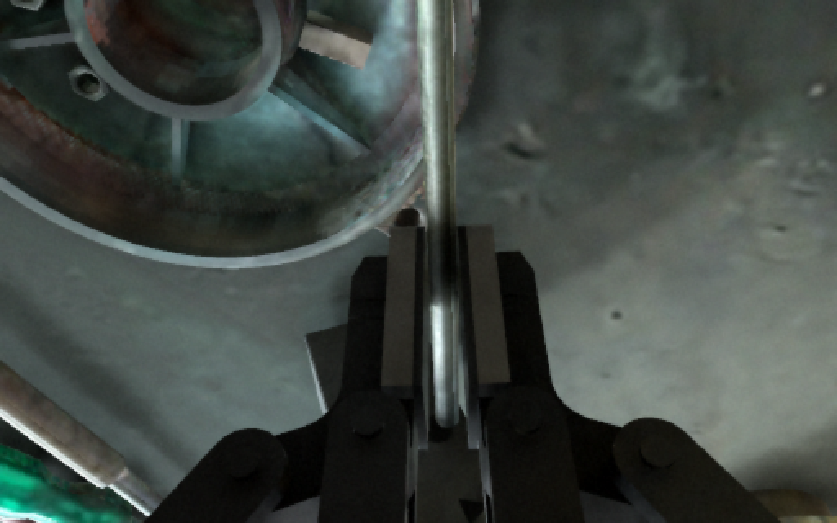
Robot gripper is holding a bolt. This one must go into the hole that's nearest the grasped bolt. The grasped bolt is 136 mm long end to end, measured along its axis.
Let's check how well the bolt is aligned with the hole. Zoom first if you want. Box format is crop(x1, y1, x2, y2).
crop(350, 320, 520, 490)
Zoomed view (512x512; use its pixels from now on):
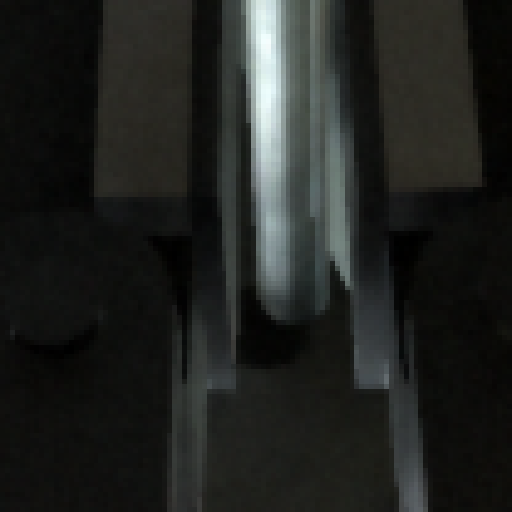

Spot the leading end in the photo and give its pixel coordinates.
(293, 295)

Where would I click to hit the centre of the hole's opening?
(264, 325)

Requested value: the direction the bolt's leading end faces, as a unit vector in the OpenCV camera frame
[0.05, 0.76, 0.64]

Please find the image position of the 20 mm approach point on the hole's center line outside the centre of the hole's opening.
(254, 166)

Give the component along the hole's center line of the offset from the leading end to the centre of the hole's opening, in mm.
1.7

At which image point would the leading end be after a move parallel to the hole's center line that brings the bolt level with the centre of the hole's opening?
(294, 307)

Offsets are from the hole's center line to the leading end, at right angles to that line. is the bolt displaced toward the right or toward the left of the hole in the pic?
toward the right

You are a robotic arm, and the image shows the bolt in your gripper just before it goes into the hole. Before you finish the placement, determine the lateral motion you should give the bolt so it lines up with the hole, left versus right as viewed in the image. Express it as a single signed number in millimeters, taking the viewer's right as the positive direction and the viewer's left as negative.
-2.6 mm

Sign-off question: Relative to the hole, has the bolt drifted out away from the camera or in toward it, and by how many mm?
Out away from the camera, 1.6 mm

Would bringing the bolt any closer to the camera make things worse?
No

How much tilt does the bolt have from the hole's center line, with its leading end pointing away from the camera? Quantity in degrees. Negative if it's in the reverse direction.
-1
